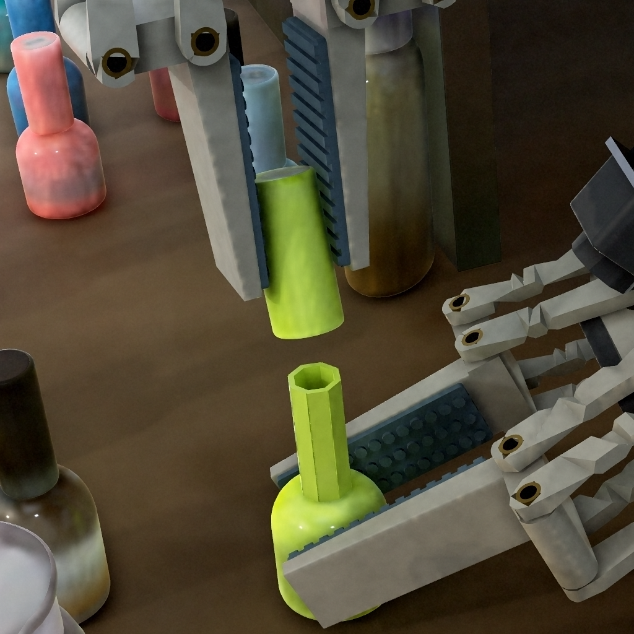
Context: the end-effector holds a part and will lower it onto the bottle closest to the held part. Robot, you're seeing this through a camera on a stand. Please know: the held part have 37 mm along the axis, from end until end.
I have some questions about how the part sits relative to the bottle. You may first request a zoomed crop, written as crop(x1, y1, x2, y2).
crop(120, 160, 430, 470)
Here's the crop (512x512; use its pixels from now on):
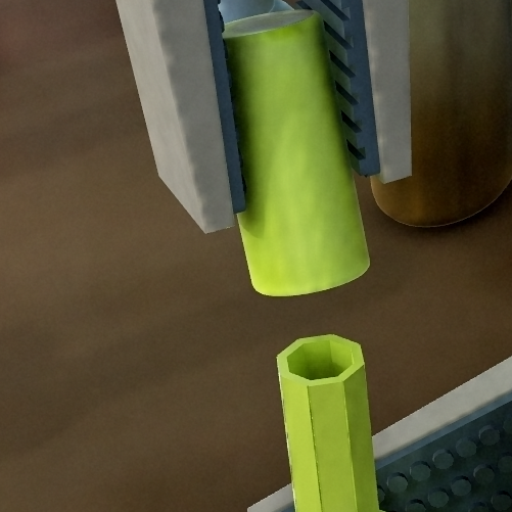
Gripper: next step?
Swing the part's rear end 5° to the right and 19° nearer to the camera, pivoting on its leading end. Then slide it straight on.
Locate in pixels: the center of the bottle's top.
(320, 359)
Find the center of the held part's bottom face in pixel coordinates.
(312, 278)
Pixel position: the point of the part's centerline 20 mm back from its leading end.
(283, 141)
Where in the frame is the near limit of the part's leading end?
(312, 294)
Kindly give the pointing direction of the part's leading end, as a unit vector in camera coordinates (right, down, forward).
[0.20, 0.95, 0.25]
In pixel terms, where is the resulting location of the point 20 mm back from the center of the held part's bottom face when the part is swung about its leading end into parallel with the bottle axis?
(298, 156)
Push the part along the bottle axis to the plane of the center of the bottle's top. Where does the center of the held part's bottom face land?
(321, 357)
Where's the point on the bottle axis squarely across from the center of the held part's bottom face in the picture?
(311, 281)
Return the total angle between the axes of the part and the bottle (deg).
19
